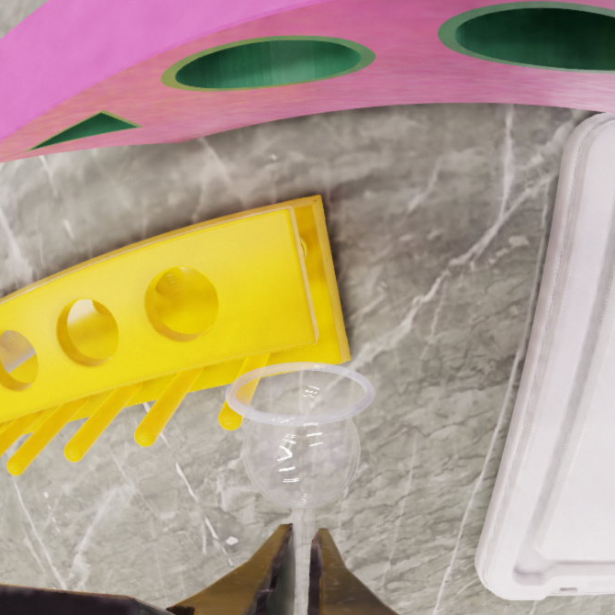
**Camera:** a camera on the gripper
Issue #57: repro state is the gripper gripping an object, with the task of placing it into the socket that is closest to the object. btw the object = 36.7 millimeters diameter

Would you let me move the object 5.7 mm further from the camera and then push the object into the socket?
No. Tilt the object's back end 5° to the right, pivoting on its leading end. Then make that move, and guide it straight in.

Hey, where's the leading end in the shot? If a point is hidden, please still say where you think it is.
[300, 385]

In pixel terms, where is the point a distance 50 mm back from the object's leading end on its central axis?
[304, 541]

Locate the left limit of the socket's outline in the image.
[176, 81]

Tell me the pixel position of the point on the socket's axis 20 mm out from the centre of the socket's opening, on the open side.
[275, 146]

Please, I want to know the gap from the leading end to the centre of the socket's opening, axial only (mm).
78.0 mm

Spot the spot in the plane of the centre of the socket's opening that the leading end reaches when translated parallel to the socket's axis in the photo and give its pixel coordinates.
[268, 60]
